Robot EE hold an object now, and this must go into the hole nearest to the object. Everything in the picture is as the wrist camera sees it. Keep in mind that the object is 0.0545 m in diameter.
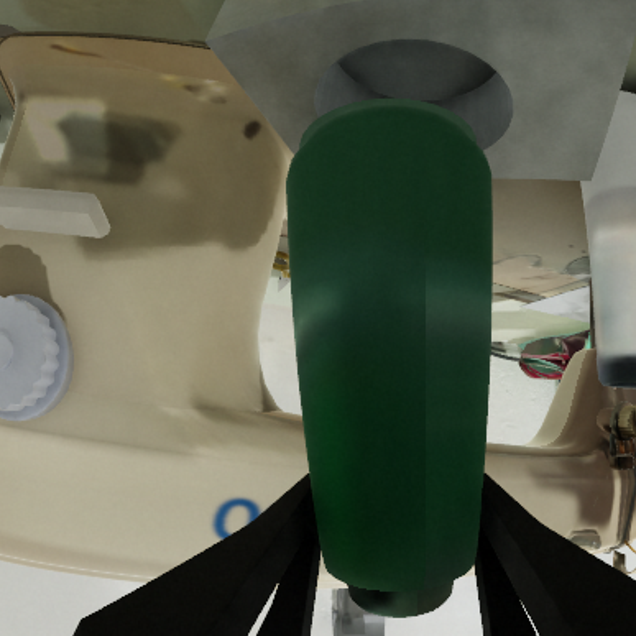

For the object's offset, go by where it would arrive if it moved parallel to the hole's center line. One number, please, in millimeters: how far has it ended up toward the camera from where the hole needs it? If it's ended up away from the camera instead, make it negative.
-3 mm
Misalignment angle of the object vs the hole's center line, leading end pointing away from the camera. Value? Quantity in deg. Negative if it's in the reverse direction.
-4
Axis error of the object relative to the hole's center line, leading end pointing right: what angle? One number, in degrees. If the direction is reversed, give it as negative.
-6
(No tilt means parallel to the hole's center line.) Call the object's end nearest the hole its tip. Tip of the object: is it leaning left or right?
Left.
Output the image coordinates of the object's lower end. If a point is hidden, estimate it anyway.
[388, 150]
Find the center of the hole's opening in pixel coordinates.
[413, 111]
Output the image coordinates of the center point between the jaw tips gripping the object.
[396, 491]
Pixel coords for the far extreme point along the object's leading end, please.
[386, 188]
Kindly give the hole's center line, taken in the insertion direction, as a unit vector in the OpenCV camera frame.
[0.06, -0.99, 0.13]
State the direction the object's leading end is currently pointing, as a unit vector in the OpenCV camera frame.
[-0.03, -1.00, 0.06]
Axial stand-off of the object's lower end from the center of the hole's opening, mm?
13 mm
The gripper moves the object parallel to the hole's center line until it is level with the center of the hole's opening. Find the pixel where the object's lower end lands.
[391, 116]
